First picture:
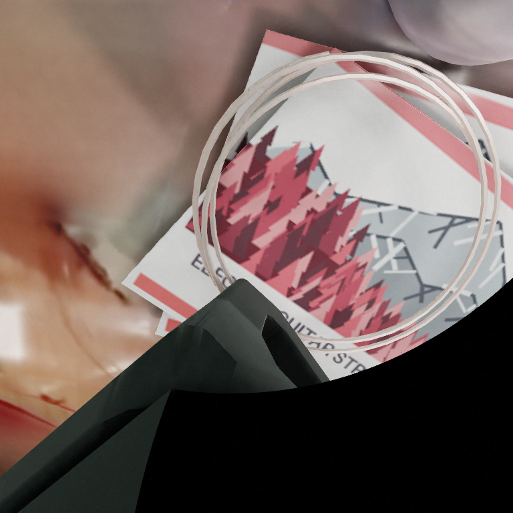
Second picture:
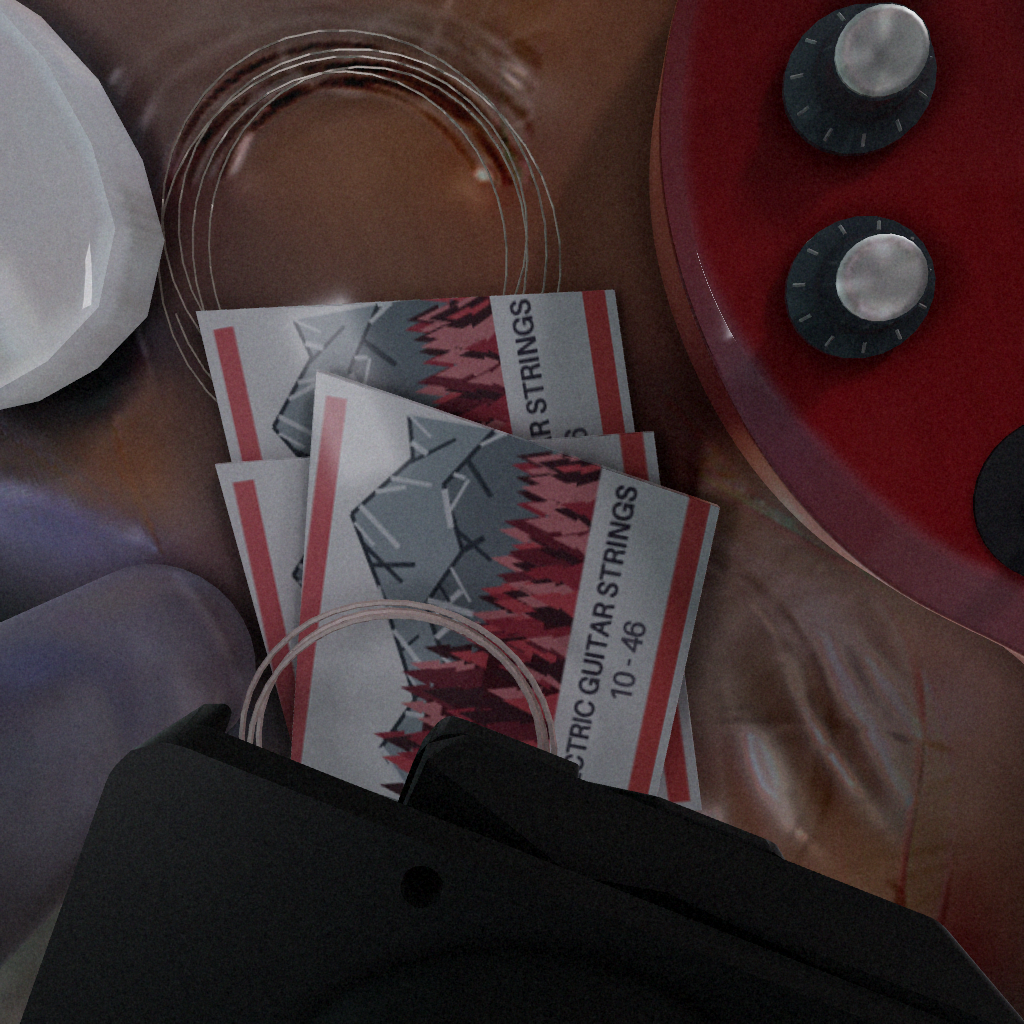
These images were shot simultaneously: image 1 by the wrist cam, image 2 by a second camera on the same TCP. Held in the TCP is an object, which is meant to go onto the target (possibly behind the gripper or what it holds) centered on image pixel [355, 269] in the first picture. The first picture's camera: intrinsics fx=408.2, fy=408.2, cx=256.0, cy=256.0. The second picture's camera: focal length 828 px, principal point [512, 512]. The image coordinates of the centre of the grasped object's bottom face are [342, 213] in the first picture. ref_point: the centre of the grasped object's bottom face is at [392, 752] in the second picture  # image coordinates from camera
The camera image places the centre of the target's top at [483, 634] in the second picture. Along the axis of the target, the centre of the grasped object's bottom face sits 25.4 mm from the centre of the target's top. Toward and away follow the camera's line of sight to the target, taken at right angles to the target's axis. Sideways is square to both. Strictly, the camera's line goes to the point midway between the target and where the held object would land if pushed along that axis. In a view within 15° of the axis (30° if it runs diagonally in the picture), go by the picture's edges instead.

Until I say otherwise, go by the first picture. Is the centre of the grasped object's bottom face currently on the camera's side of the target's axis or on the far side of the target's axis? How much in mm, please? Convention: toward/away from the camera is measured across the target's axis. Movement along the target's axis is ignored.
25.4 mm to the camera's side
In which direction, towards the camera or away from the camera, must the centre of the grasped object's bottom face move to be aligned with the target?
away
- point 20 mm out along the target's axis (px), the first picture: [368, 298]
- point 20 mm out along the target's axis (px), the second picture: [473, 663]
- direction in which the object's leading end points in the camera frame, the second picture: [0.09, -0.15, 0.98]
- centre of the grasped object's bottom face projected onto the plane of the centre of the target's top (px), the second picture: [415, 705]
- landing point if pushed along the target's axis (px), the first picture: [329, 191]
